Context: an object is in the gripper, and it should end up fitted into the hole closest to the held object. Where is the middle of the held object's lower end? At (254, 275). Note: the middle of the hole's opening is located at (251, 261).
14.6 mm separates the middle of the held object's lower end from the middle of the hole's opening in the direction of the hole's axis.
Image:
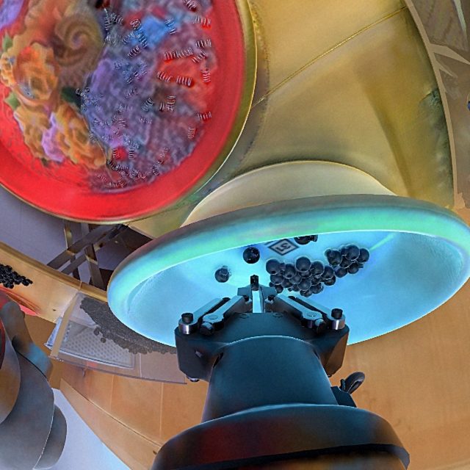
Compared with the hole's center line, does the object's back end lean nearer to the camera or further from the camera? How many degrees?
Unclear from this view: somewhere between 6° nearer and 25° further. I'd look again from closer, or from another side.
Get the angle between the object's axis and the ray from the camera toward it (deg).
64
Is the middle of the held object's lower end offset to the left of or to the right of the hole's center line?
right
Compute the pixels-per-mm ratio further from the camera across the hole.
0.5
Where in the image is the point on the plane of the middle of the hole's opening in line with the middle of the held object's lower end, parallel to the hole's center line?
(253, 262)
